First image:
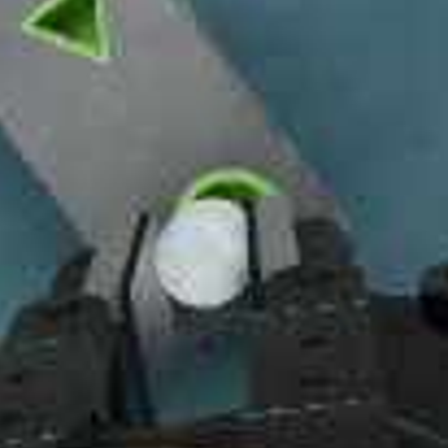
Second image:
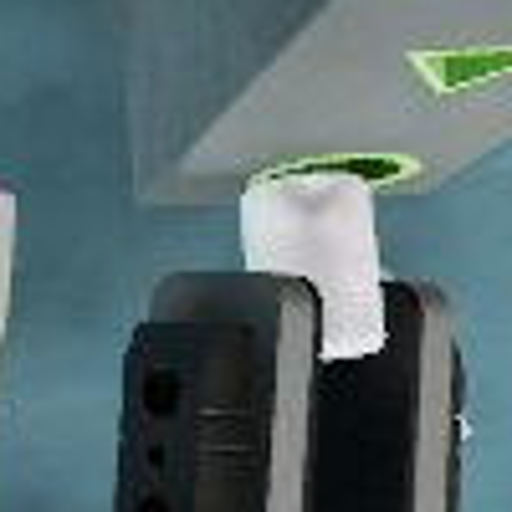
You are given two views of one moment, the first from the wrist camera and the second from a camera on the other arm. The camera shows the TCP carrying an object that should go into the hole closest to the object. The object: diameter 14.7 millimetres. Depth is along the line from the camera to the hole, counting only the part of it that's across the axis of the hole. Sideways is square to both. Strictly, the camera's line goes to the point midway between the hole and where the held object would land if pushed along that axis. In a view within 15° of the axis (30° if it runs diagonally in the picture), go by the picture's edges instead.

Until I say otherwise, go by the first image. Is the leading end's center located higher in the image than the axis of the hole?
no
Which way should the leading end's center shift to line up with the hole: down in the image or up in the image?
up
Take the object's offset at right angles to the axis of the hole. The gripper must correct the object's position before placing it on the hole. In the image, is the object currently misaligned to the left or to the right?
To the left
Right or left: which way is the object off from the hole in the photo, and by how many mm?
Left, 3 mm
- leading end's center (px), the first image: (212, 242)
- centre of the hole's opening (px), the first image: (230, 228)
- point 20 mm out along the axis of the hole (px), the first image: (225, 246)
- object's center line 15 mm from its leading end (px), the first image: (205, 254)
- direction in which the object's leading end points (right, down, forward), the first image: [0.13, -0.03, 0.99]
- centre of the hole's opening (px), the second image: (332, 175)
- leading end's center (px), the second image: (302, 186)
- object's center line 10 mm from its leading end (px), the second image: (310, 264)
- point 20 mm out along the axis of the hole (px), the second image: (347, 332)
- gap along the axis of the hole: 1 mm
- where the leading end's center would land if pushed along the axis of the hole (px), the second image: (302, 176)
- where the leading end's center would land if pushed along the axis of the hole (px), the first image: (212, 241)
